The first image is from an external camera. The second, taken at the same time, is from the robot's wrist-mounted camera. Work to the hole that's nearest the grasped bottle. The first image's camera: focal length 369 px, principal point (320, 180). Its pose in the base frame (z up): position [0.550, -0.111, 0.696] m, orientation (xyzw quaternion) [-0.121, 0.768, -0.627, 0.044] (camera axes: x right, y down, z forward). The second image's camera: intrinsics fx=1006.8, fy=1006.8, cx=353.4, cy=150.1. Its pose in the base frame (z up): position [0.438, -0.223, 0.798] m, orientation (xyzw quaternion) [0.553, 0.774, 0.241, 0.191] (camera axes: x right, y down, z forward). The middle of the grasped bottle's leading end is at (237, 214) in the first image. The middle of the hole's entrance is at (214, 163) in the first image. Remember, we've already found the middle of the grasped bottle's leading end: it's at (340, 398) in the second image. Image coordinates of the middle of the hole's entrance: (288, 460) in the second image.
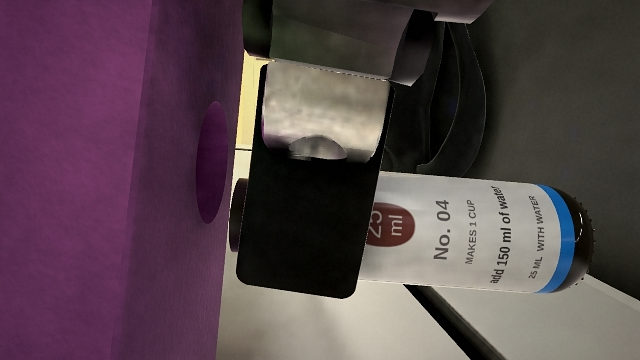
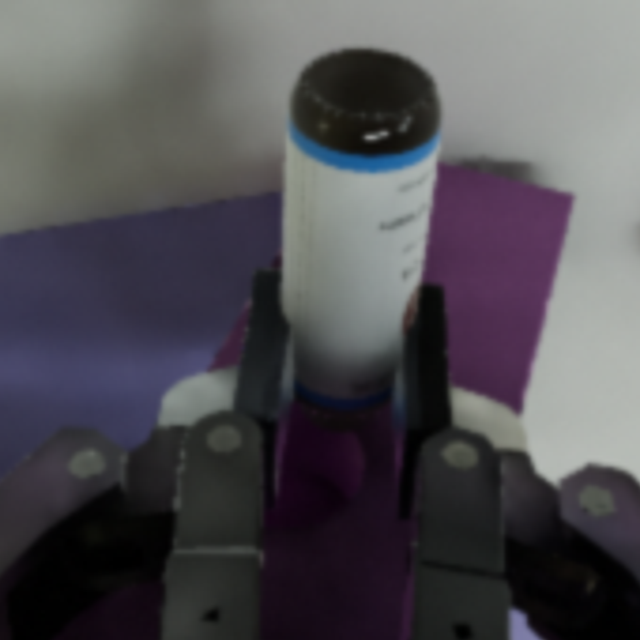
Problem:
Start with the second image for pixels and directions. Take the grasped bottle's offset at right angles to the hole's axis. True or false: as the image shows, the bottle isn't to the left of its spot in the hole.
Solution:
True

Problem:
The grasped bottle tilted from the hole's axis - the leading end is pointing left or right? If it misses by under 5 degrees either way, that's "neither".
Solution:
neither

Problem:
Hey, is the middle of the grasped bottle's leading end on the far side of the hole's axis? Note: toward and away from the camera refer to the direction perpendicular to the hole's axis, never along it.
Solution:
Yes
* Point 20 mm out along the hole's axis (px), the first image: (299, 169)
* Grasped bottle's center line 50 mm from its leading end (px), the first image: (464, 232)
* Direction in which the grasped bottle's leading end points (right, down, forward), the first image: [-1.00, -0.08, -0.03]
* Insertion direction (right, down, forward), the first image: [-1.00, -0.08, -0.04]
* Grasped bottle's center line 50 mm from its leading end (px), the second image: (358, 193)
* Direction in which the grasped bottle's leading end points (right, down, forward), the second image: [-0.07, 0.81, 0.58]
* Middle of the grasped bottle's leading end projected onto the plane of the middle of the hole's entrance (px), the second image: (338, 424)
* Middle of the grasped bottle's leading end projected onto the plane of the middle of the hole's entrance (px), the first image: (202, 212)

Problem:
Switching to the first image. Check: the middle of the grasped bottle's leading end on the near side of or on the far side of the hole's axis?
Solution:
Near side

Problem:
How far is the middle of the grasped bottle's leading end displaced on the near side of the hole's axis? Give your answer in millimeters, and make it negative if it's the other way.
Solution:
6.6
